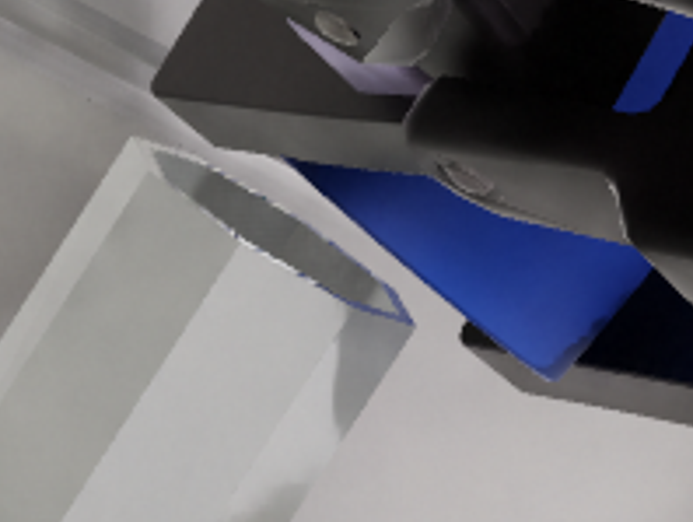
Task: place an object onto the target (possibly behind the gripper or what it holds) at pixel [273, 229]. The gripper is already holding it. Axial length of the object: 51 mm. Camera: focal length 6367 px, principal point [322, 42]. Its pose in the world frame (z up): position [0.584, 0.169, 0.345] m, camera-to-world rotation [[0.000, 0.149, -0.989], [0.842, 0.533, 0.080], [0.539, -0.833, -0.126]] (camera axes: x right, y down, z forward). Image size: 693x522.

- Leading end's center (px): [398, 252]
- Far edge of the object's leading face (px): [398, 242]
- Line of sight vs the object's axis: 88 deg
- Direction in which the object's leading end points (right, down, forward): [-0.65, 0.76, 0.02]
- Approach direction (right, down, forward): [-0.54, 0.83, 0.13]
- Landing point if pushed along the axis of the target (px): [374, 289]
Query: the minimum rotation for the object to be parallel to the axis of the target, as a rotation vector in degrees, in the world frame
[8, 5, 0]
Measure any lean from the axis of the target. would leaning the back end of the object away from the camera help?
no
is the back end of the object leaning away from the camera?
yes
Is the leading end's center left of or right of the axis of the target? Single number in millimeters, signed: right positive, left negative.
8.5
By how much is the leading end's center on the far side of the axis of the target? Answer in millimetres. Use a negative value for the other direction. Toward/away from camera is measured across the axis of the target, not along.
2.4
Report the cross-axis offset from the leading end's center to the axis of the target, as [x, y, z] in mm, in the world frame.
[1.6, -8.7, 0.0]
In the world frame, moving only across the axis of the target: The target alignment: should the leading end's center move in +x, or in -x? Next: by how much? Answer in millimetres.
+x, 1.6 mm
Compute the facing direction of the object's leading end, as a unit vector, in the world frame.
[0.10, -0.14, -0.99]
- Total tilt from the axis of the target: 10 deg
